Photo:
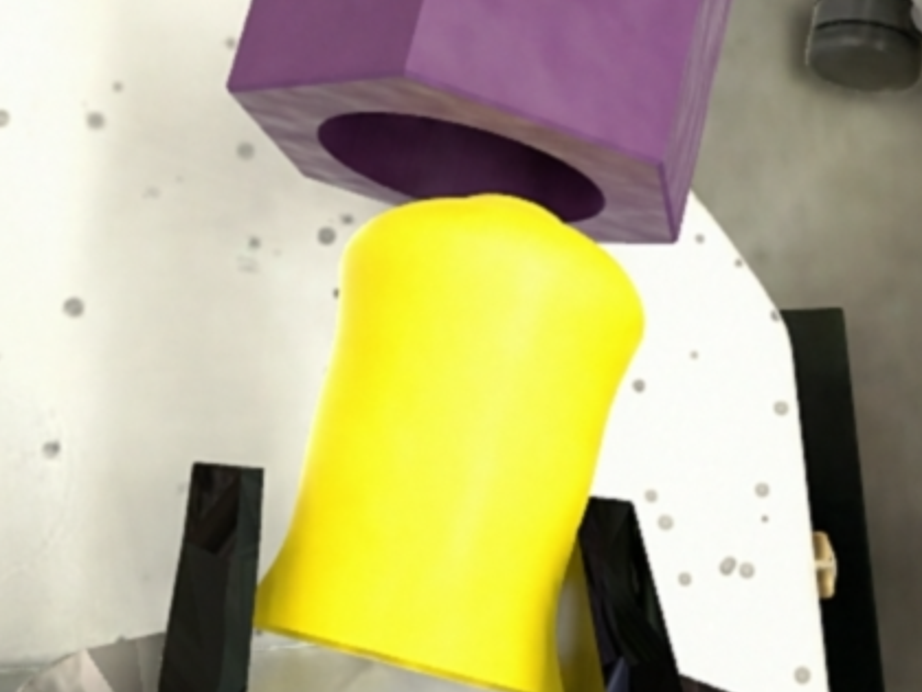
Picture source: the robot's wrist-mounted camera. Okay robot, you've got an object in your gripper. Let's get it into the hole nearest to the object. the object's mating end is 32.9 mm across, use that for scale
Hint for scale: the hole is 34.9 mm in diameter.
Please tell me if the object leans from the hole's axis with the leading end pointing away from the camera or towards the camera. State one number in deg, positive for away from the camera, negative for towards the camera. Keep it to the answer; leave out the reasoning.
3
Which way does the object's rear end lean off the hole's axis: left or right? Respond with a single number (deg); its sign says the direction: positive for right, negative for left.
0
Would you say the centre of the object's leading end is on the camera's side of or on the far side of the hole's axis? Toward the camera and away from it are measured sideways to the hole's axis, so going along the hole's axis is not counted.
Camera's side
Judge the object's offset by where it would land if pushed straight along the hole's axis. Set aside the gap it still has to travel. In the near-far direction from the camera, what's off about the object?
It's too near the camera.
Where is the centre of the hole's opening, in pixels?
(460, 171)
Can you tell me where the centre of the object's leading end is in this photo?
(514, 207)
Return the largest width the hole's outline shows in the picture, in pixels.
297 px
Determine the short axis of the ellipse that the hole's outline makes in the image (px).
85 px
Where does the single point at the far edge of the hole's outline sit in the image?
(453, 209)
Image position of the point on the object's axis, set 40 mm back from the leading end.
(421, 571)
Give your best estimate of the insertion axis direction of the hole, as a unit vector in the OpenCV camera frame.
[0.25, -0.95, 0.18]
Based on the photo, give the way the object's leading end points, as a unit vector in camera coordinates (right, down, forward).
[0.25, -0.94, 0.23]
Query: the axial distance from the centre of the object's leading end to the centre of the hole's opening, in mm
7 mm
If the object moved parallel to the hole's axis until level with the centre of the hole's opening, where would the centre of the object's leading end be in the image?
(529, 150)
